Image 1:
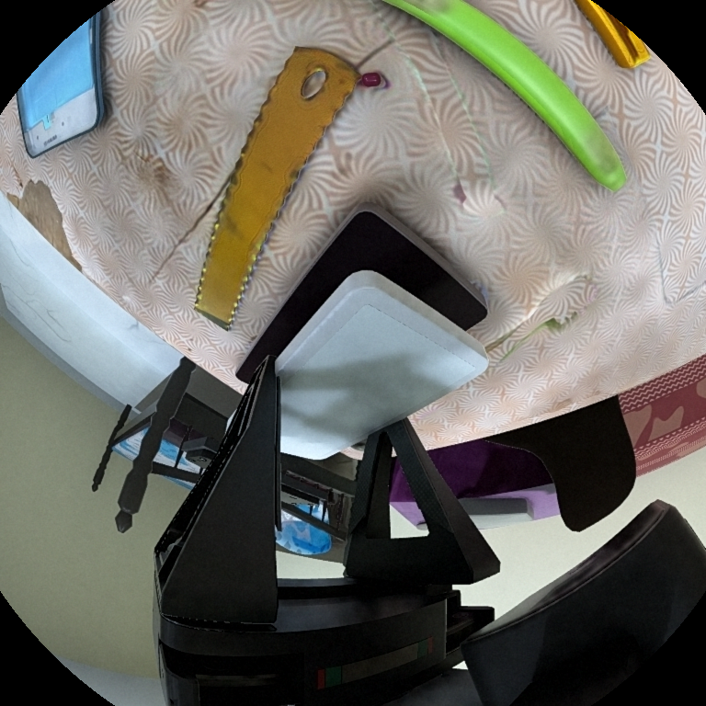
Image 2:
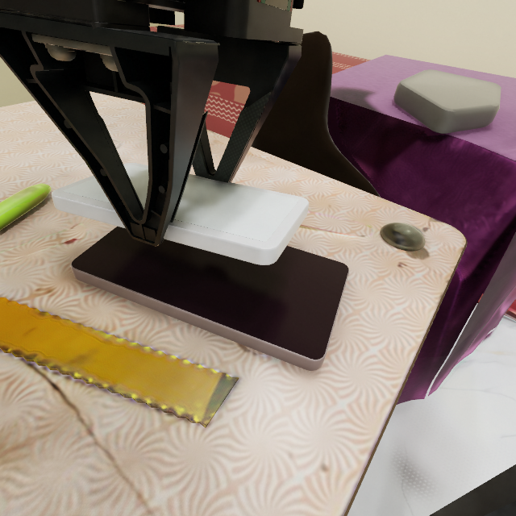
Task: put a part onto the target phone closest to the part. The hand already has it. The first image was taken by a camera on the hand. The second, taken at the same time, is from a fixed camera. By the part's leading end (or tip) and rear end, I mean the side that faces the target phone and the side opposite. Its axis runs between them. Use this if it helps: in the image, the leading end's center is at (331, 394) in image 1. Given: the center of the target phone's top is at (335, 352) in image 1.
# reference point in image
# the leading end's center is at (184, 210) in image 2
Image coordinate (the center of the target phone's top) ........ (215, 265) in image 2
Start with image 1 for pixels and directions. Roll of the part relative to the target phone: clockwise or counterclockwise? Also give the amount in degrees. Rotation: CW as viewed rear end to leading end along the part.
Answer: Clockwise, 0.5°
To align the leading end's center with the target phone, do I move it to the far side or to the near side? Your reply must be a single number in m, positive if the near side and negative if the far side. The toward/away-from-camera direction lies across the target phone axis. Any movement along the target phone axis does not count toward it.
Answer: -0.015
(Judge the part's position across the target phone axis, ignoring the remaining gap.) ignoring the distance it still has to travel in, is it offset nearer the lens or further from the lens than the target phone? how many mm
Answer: nearer the lens, 15 mm
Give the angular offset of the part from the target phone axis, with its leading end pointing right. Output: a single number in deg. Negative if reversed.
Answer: -8.6
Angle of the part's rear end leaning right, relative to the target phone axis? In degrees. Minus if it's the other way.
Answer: 8.6
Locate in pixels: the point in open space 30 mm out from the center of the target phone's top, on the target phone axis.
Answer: (324, 403)
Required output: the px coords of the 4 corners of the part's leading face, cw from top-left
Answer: (360, 259), (489, 347), (320, 448), (225, 422)
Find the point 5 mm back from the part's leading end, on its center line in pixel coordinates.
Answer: (331, 405)
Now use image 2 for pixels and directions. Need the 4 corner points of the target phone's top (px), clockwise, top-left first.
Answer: (63, 265), (147, 201), (352, 264), (323, 366)
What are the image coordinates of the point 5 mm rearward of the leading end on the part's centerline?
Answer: (184, 201)
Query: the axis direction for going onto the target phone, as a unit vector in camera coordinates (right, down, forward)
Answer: [-0.08, 0.75, 0.66]
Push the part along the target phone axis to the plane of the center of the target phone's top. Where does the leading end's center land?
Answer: (188, 262)
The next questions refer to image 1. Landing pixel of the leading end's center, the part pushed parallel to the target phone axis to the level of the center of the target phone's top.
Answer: (343, 333)
